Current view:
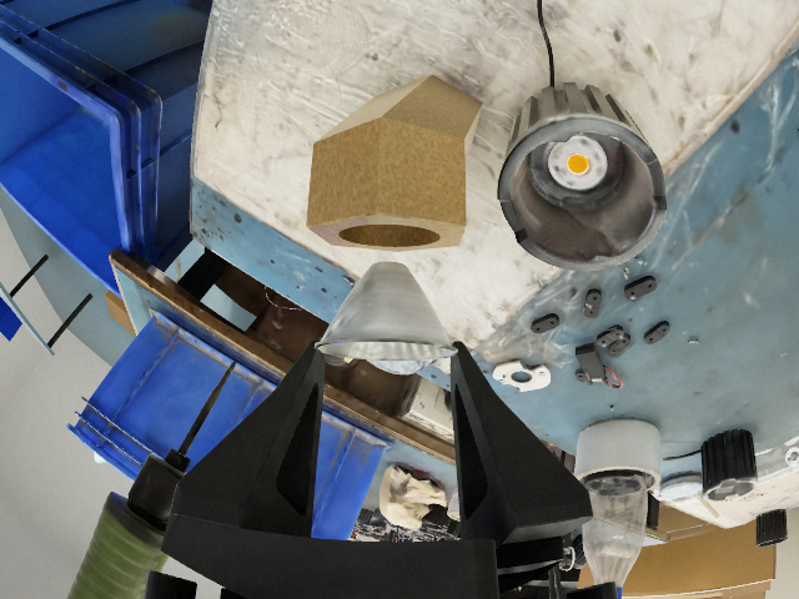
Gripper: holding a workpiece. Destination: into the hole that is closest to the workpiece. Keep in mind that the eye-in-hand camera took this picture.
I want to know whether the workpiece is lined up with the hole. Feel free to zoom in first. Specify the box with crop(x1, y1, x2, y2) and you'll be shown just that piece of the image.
crop(270, 220, 460, 410)
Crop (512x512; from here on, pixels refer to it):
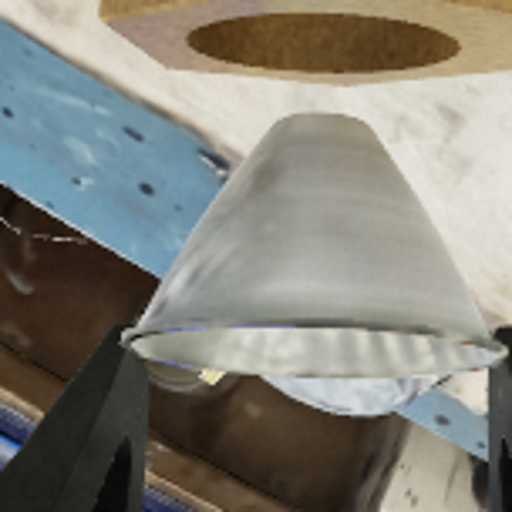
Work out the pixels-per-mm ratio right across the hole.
7.4
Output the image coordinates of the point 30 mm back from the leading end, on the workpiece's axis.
(314, 349)
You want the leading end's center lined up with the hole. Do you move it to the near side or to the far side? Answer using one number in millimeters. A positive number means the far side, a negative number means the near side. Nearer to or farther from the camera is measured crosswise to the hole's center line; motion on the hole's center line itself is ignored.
-1.6
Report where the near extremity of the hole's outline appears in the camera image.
(324, 12)
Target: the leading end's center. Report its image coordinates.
(322, 130)
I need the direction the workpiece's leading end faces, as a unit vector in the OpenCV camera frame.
[0.03, -0.96, 0.27]
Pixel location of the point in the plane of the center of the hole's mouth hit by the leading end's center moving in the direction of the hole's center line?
(324, 49)
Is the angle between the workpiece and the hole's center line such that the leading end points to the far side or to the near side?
Far side
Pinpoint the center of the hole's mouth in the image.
(323, 46)
